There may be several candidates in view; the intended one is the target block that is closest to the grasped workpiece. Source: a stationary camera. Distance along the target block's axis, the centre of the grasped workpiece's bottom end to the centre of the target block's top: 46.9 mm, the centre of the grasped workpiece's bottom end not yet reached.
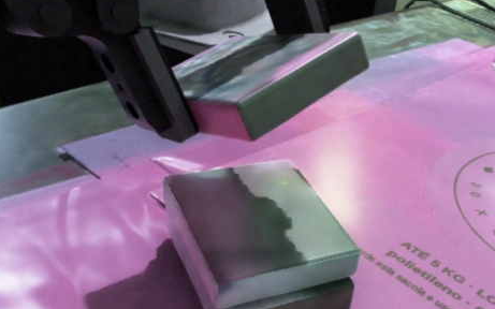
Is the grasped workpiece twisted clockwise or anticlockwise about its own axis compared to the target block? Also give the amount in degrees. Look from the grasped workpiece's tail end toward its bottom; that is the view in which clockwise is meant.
anticlockwise, 16 degrees
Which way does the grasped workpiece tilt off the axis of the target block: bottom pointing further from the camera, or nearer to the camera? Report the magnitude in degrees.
nearer, 8 degrees
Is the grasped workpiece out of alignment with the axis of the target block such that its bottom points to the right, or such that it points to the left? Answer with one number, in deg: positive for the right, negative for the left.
27
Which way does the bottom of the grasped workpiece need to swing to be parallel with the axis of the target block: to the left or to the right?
left
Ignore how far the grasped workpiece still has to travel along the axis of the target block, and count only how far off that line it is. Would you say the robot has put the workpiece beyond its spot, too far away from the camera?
Yes
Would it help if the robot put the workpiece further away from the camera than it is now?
No
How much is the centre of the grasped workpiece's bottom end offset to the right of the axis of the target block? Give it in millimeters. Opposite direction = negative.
-7
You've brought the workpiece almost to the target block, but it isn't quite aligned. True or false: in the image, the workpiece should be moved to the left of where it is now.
False
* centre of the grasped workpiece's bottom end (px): [249, 98]
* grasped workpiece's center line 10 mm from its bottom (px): [238, 73]
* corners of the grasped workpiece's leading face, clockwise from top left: [139, 124], [247, 65], [373, 67], [252, 146]
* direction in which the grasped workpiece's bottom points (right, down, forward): [0.28, 0.81, 0.51]
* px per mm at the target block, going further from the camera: 1.5
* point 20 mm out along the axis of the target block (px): [263, 170]
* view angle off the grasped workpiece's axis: 74 degrees
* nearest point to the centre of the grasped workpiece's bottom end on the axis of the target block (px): [269, 109]
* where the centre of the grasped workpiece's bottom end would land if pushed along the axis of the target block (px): [242, 198]
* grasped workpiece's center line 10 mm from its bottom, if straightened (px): [251, 73]
